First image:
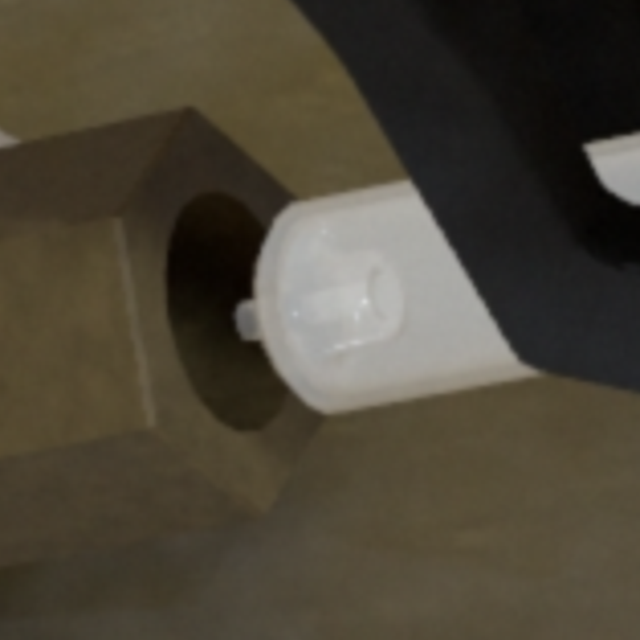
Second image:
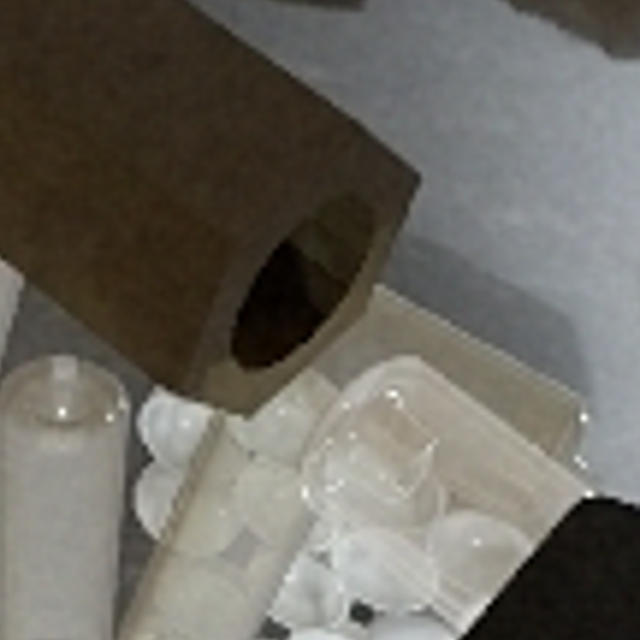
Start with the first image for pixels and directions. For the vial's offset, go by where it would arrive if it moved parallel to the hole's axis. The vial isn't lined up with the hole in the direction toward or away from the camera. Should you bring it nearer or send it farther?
Farther
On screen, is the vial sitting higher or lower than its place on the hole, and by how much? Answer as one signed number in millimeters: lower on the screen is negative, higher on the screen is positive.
-1 mm
